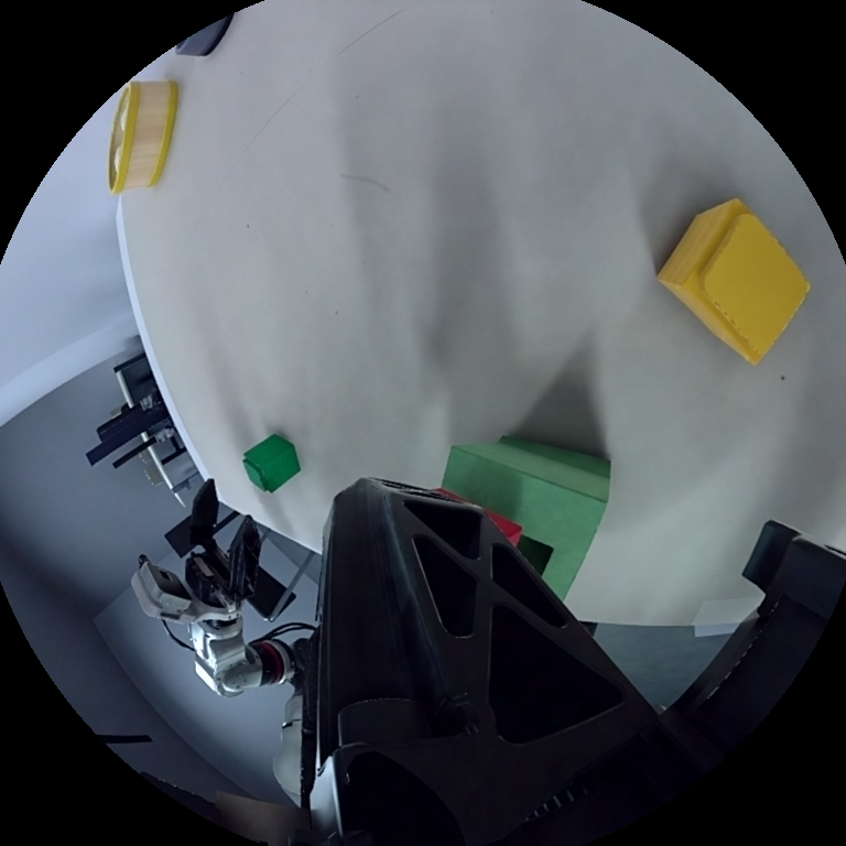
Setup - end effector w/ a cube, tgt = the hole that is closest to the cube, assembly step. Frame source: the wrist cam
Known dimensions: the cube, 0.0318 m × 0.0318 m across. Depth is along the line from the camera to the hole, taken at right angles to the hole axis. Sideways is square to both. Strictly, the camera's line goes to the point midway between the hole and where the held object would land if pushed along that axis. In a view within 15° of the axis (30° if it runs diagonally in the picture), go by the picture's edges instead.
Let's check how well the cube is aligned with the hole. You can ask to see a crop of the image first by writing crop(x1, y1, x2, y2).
crop(340, 360, 640, 660)
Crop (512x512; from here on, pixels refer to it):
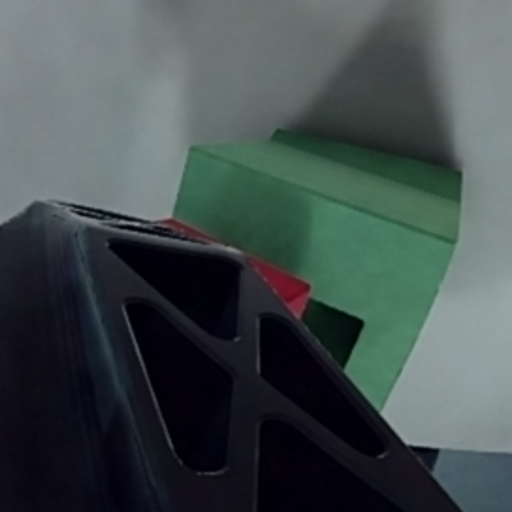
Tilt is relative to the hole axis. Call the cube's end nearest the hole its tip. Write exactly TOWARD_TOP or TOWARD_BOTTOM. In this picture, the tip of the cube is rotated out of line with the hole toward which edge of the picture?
TOWARD_BOTTOM
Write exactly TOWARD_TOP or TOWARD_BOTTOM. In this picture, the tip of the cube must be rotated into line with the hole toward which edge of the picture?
TOWARD_TOP
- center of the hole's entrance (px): [254, 359]
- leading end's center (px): [211, 323]
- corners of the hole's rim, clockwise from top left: [205, 251], [366, 320], [298, 458], [162, 385]
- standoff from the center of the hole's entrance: 0.0069 m
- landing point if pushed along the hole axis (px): [226, 312]
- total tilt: 5.2°
